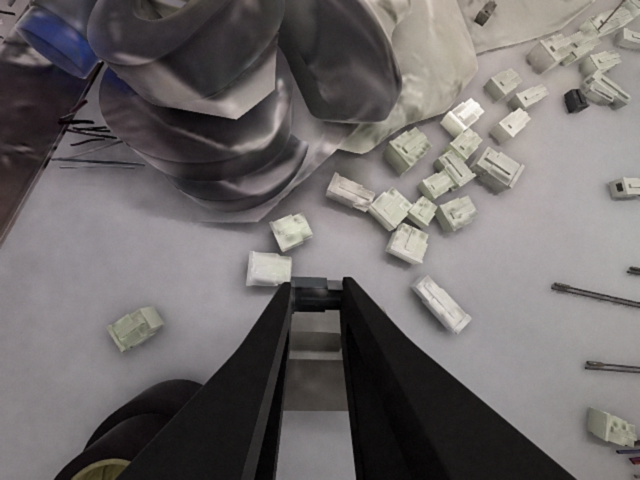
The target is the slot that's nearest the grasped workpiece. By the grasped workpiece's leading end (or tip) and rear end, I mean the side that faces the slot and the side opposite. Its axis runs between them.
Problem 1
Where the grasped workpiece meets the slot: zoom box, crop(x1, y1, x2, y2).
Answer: crop(260, 260, 370, 370)
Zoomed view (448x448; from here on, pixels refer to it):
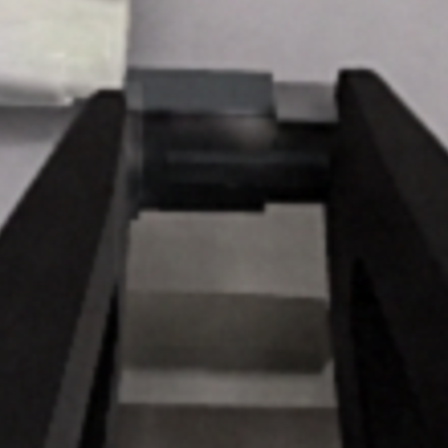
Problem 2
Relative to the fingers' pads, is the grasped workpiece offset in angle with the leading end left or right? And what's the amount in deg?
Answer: left, 1°
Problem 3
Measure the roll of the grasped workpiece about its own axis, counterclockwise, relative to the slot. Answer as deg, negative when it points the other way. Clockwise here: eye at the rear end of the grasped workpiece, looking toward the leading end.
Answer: 1
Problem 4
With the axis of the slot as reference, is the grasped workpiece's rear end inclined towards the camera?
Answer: yes
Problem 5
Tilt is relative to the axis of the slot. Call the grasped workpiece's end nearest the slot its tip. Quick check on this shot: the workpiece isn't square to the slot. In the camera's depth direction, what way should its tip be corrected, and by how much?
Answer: Toward the camera, 7°
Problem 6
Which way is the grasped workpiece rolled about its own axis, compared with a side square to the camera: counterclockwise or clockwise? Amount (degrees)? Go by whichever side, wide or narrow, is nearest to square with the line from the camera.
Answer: counterclockwise, 5°
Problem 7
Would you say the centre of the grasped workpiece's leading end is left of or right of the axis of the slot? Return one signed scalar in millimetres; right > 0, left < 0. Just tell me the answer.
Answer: 0
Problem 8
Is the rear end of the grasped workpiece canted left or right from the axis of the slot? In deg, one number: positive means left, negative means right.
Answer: -1
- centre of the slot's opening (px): (218, 330)
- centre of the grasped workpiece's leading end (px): (226, 195)
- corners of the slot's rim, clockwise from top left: (109, 289), (326, 295), (339, 375), (97, 370)
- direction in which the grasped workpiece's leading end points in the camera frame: [-0.08, 0.88, 0.47]
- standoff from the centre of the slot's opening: 16 mm
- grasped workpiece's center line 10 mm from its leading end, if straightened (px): (233, 101)
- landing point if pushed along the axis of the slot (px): (217, 327)
